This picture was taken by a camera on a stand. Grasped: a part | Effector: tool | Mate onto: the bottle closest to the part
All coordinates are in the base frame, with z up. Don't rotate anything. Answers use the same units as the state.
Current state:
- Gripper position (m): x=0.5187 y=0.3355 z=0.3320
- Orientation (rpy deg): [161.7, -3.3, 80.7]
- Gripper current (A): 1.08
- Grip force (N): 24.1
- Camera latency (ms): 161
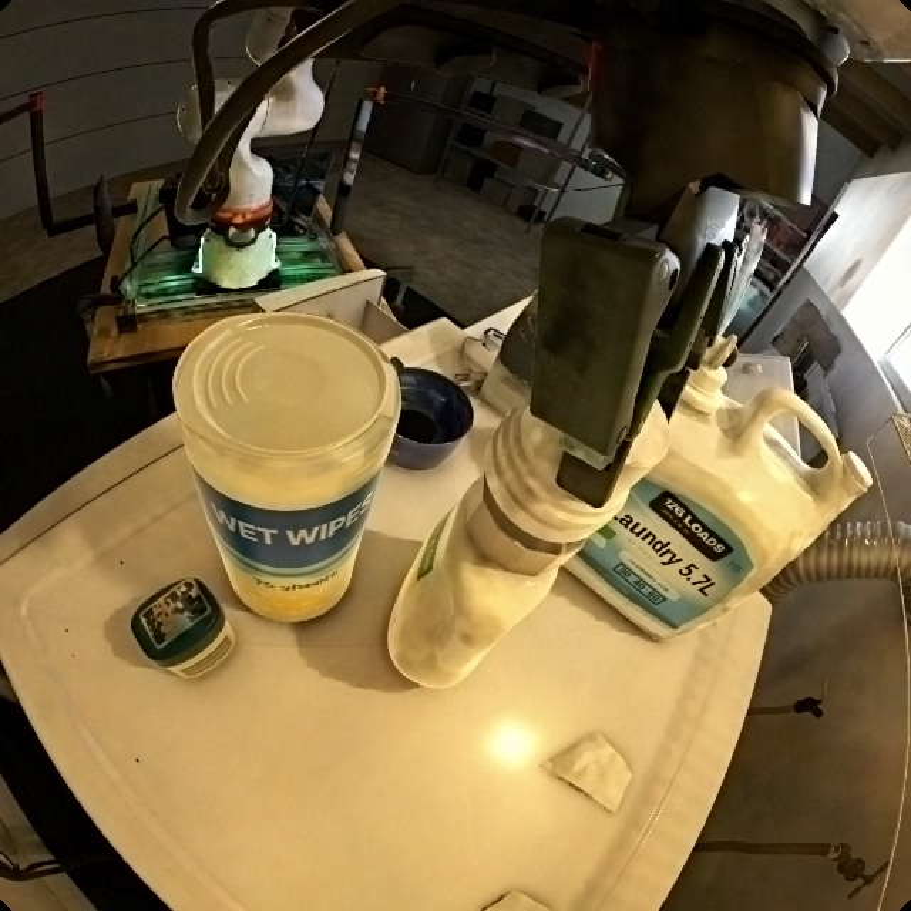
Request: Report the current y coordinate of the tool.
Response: 0.3355

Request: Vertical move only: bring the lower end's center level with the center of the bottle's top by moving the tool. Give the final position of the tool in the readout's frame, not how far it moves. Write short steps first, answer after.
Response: Now at x=0.5187 y=0.3355 z=0.3320
Move by x=0.0000 y=0.0000 z=-0.0067
x: 0.5187 + 0.0000 = 0.5187
y: 0.3355 + 0.0000 = 0.3355
z: 0.3320 - 0.0067 = 0.3253
Answer: x=0.5187 y=0.3355 z=0.3253
